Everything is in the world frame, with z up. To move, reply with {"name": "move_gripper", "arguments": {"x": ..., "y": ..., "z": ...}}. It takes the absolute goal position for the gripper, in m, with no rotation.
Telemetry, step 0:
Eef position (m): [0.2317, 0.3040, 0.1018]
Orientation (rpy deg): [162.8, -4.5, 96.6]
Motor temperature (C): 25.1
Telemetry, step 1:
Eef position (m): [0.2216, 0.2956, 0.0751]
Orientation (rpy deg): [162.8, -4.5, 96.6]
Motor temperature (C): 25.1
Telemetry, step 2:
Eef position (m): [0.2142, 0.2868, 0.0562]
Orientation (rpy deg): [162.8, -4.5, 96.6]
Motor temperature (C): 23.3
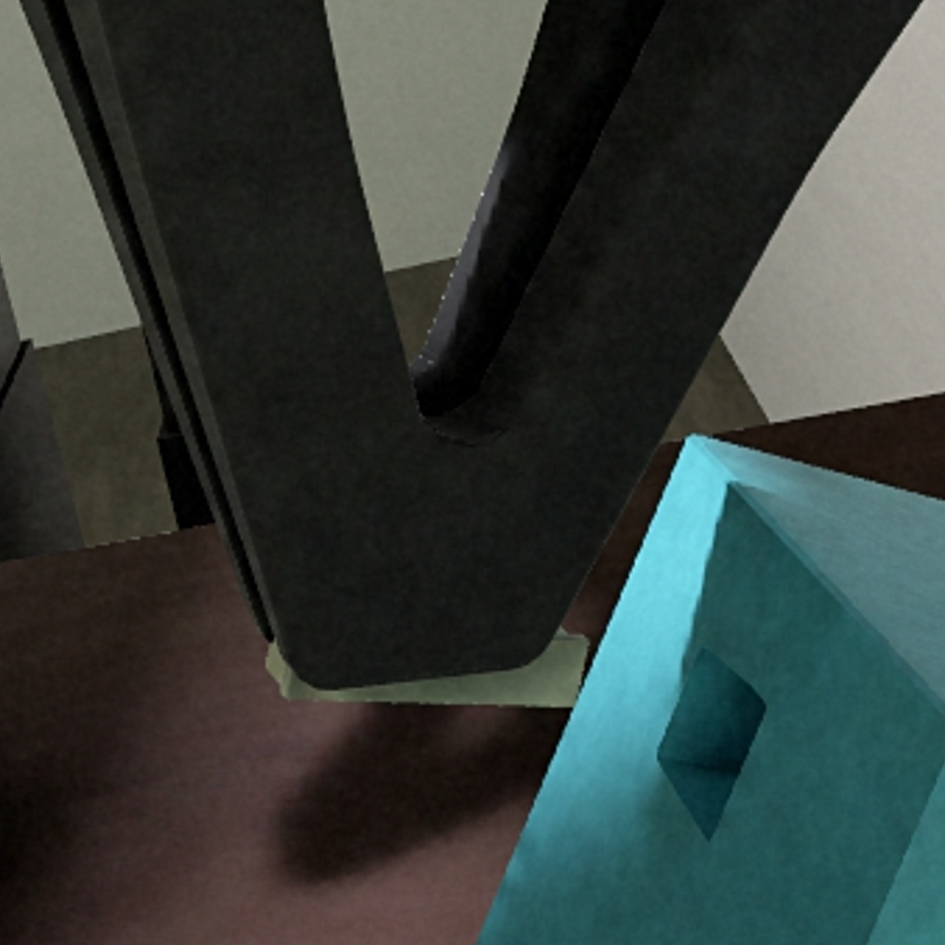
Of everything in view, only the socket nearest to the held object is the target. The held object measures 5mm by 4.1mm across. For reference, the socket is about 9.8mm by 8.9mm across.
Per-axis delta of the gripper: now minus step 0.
[-0.0175, -0.0172, -0.0456]
